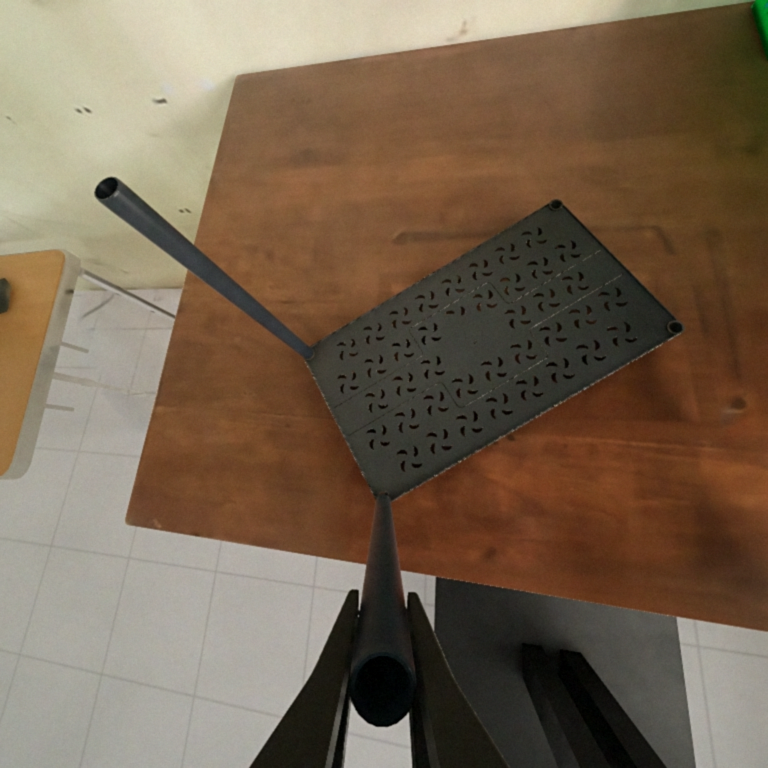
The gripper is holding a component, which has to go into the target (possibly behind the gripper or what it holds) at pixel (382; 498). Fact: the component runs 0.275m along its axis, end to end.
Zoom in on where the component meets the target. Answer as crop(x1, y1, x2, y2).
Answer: crop(330, 460, 430, 560)
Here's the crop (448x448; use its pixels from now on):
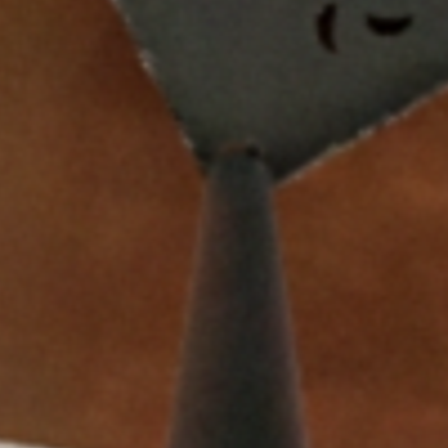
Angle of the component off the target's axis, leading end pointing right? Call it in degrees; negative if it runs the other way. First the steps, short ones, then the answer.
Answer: Leading end at (237, 177)
50 mm back along its center line: (237, 214)
If it were straight, that would be at (199, 208)
The difference has a component of 37.8 px right
At about 4.61 px/mm, that's 37.8 / 4.61 = 8.2 mm
Its back end leans asin(8.2 / 50) = 9° that way, so its leading end points left
Answer: -9
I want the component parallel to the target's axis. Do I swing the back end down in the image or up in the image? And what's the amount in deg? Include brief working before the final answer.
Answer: Leading end at (237, 177)
50 mm back along its center line: (237, 214)
If it were straight, that would be at (199, 208)
The difference has a component of 6.0 px down in the image
At about 5.0 px/mm, that's 6.0 / 5.0 = 1.2 mm
Its back end leans asin(1.2 / 50) = 1° that way, so its leading end points up in the image
Answer: up, 1°
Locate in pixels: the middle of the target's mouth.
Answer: (236, 172)
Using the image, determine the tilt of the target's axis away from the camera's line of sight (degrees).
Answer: 12°
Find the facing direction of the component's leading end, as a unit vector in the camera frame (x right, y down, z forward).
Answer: [0.00, 0.21, 0.98]
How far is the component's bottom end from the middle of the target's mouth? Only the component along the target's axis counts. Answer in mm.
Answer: Unclear when looking along the axis: about 0 to 32 mm. A look from the side would help.
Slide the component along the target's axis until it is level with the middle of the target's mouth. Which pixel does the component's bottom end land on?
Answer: (239, 175)
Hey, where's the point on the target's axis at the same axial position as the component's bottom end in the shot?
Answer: (233, 174)
